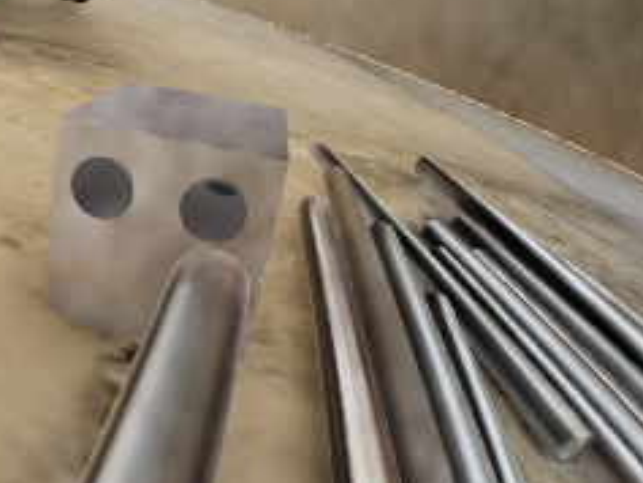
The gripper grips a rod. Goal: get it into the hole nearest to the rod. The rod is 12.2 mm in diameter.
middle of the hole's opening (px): (213, 211)
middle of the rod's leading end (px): (210, 280)
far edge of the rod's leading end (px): (200, 312)
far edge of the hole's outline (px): (204, 241)
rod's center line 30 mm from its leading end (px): (173, 408)
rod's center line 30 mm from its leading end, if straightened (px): (177, 402)
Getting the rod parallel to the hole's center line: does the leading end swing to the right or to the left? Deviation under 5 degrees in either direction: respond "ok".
ok
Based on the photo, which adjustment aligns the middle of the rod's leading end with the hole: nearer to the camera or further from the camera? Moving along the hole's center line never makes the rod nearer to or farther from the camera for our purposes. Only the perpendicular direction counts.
nearer
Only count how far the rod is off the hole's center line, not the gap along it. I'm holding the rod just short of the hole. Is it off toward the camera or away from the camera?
It's off away from the camera.
